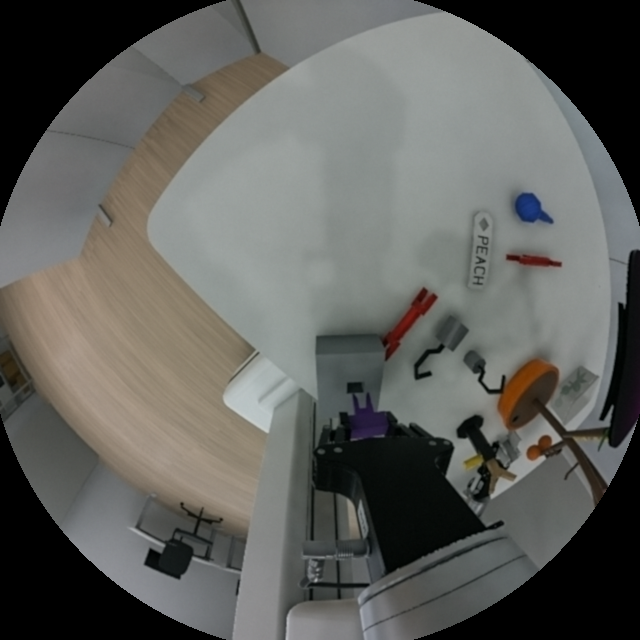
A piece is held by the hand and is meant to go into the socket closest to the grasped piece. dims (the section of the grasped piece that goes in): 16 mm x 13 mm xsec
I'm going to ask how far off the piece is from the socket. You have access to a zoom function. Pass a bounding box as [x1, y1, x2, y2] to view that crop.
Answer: [320, 360, 420, 460]
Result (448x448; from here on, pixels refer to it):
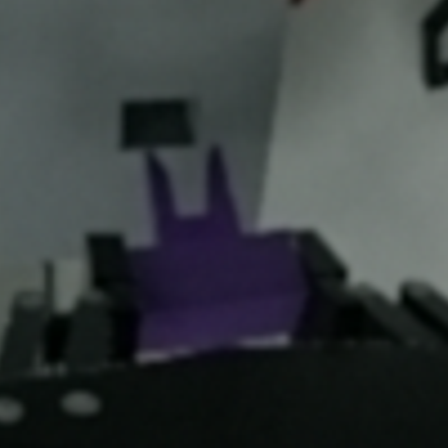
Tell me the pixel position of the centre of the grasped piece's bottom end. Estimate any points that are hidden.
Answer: (182, 170)
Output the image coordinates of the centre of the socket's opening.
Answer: (159, 124)
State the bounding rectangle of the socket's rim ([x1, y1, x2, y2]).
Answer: [118, 96, 200, 151]
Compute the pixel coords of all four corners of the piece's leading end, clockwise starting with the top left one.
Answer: (144, 151), (220, 142), (219, 187), (146, 196)
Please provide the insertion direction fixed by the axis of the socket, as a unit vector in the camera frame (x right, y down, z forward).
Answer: [0.00, -0.38, 0.93]
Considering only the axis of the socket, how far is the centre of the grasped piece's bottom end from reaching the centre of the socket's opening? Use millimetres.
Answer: 8.6 mm
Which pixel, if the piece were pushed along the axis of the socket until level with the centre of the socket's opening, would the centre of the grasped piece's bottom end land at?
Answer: (177, 144)
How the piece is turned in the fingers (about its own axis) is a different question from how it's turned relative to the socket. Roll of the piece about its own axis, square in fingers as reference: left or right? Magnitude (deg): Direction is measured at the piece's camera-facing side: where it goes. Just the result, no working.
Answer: 9° left
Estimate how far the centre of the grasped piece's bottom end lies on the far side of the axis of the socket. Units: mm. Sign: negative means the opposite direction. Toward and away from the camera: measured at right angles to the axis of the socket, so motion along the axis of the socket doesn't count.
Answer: 6.8
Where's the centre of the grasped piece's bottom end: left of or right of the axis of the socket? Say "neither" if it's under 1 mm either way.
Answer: right
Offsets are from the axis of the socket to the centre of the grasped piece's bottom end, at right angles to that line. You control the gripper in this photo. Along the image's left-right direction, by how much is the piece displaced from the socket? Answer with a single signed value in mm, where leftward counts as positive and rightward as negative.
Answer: -2.9 mm
